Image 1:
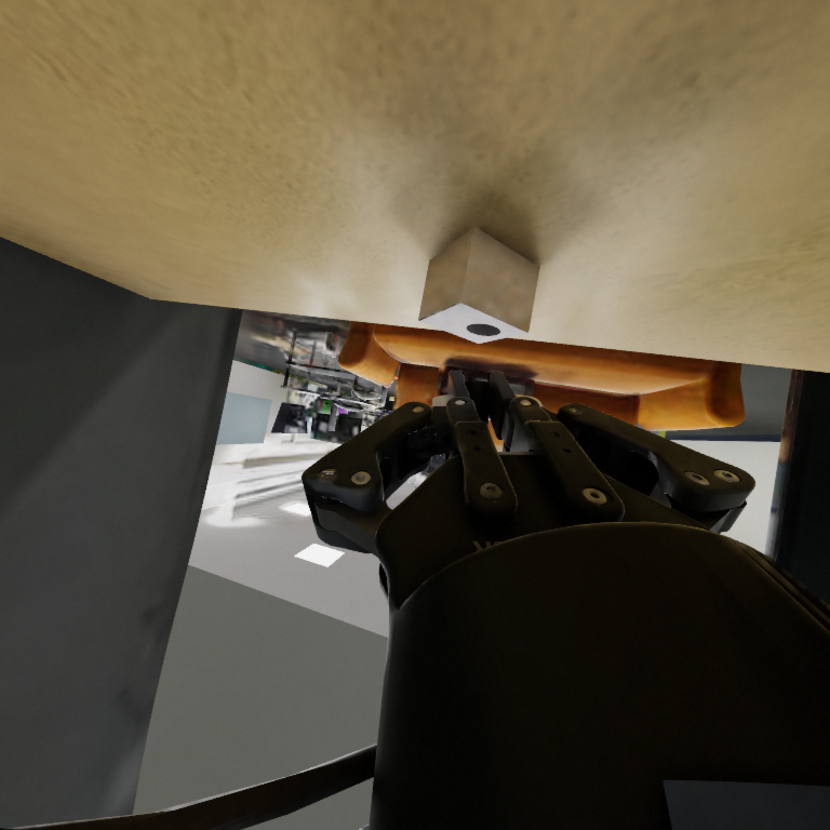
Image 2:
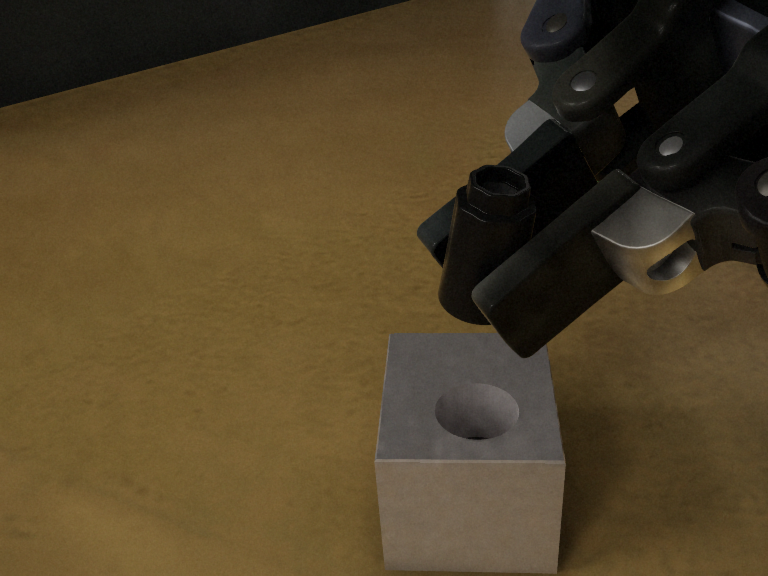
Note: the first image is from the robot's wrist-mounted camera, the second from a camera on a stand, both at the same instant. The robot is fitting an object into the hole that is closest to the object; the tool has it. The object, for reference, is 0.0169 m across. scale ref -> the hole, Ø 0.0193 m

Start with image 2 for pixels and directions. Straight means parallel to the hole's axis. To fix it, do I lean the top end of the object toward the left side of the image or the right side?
Left side

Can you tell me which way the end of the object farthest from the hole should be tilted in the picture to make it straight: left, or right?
Left

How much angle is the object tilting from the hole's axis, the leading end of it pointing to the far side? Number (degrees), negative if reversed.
6

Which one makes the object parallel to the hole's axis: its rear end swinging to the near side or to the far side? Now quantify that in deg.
6 degrees to the far side
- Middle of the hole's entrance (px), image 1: (483, 330)
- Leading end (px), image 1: (474, 383)
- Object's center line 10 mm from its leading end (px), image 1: (474, 401)
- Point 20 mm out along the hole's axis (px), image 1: (477, 364)
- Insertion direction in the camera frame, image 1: [0.18, -0.98, 0.03]
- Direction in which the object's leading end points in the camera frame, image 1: [0.02, -0.99, 0.10]
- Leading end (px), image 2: (478, 298)
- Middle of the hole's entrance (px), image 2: (476, 410)
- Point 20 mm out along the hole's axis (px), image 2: (476, 340)
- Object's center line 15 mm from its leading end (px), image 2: (488, 241)
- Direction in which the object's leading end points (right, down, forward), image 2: [-0.07, 0.77, 0.64]
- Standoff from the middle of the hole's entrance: 31.2 mm
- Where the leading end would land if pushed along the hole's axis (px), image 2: (478, 411)
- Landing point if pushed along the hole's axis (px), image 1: (484, 330)

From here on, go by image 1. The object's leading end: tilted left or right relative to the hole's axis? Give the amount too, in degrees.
10 degrees left

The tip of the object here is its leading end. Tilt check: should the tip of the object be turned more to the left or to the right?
right
